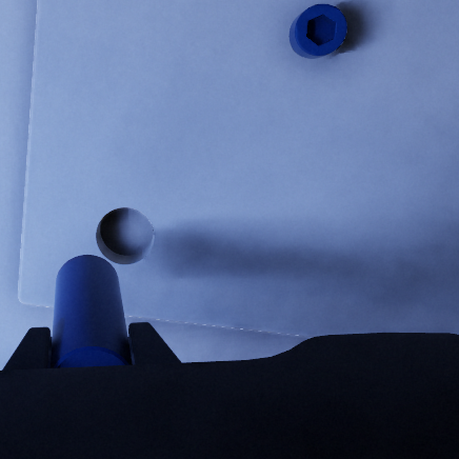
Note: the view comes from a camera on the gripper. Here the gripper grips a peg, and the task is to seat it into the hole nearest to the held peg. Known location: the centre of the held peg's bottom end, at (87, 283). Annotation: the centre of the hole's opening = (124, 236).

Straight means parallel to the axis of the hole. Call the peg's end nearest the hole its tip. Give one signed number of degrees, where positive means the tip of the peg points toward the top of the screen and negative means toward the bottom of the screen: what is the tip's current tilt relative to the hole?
9

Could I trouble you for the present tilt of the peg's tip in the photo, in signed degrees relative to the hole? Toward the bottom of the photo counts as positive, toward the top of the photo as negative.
-9°

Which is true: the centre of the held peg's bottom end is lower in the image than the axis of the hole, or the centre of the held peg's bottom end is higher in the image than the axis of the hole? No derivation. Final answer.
lower

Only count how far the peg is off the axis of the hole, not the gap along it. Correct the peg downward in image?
No

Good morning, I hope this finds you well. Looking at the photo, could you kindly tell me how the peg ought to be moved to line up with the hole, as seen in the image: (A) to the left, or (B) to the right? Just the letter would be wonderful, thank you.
B

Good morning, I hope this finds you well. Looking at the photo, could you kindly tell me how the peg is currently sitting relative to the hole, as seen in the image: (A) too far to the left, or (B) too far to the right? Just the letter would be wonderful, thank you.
A

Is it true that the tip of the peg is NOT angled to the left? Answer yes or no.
no

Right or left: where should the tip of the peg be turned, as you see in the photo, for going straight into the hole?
right

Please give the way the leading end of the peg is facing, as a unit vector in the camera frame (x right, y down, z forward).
[0.03, -0.33, 0.94]

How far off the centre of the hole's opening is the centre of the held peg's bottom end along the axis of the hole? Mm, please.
Can't tell exactly from nearly end-on: roughly 23 to 44 mm. A look from the side would help.

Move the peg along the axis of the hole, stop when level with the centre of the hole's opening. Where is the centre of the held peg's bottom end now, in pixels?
(97, 259)
